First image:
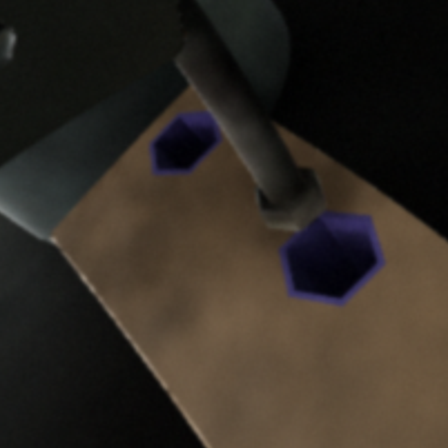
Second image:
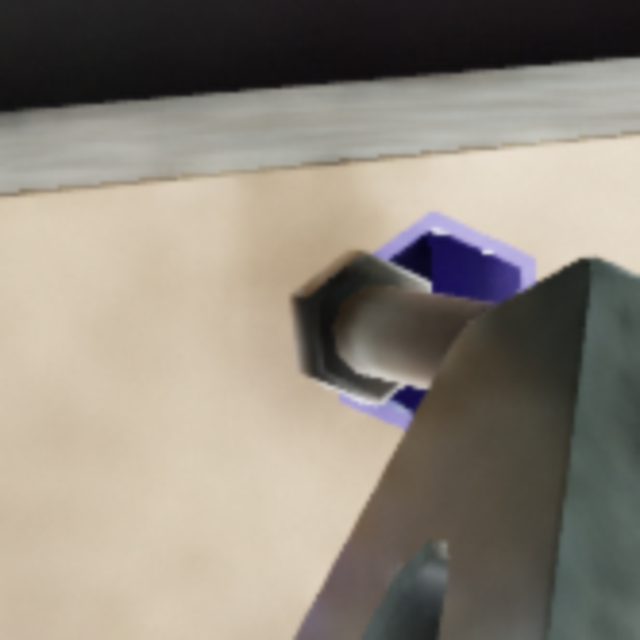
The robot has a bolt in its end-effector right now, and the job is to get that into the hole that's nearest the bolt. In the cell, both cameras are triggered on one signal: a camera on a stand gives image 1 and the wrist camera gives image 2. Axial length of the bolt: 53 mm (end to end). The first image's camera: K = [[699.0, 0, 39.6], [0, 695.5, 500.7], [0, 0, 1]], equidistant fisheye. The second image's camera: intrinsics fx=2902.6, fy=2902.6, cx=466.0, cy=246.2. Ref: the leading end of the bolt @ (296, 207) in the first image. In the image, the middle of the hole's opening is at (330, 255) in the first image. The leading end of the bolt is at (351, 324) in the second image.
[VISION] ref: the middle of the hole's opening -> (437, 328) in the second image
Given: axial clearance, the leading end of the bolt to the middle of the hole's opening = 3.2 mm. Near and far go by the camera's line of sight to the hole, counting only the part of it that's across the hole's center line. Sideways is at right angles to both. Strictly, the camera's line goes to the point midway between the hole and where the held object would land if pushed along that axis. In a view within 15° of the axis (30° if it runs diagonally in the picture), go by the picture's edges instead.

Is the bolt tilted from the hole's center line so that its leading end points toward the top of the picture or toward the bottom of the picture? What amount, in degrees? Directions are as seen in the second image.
5.9° down
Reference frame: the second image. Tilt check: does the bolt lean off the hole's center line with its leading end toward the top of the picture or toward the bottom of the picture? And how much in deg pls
5.9° down
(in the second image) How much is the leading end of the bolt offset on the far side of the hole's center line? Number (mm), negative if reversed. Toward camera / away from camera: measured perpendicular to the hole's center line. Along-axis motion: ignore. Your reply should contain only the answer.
-7
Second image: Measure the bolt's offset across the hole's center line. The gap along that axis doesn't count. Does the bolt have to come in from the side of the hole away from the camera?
No
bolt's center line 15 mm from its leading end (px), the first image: (249, 128)
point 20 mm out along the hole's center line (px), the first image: (254, 159)
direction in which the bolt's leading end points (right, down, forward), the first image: [0.60, 0.29, 0.74]
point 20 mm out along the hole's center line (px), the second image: (564, 391)
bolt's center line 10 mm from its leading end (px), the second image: (412, 336)
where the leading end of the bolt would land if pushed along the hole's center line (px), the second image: (334, 315)
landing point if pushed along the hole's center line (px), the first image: (306, 221)
